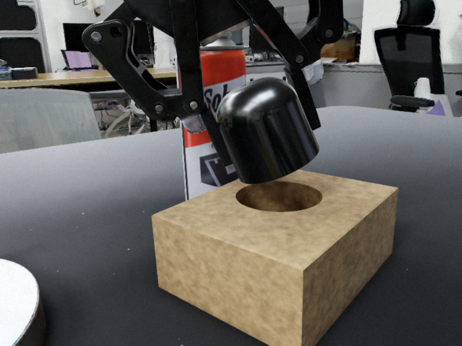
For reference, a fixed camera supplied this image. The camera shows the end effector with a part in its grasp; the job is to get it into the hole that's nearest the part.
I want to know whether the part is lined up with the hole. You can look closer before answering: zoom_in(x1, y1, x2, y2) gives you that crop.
zoom_in(200, 30, 380, 210)
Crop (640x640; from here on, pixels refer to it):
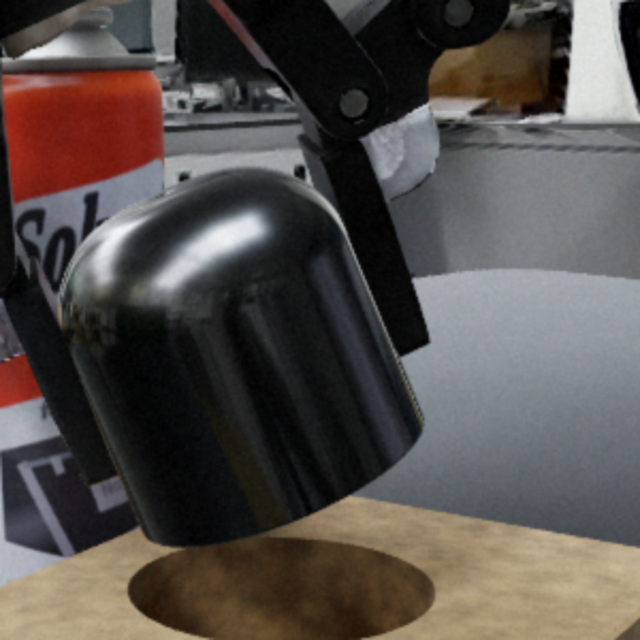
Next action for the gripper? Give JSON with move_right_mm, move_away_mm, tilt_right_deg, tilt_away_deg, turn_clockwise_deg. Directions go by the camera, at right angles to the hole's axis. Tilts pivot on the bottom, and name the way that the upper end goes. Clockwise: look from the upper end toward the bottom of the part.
{"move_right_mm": 0.0, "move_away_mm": 0.5, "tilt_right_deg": 22, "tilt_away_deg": 4, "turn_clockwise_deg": 0}
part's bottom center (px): [280, 471]
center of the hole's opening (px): [279, 586]
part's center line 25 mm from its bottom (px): [225, 344]
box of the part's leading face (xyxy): [143, 402, 425, 548]
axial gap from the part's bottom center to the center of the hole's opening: 21.7 mm
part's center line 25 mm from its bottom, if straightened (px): [280, 331]
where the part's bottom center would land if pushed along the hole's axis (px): [279, 587]
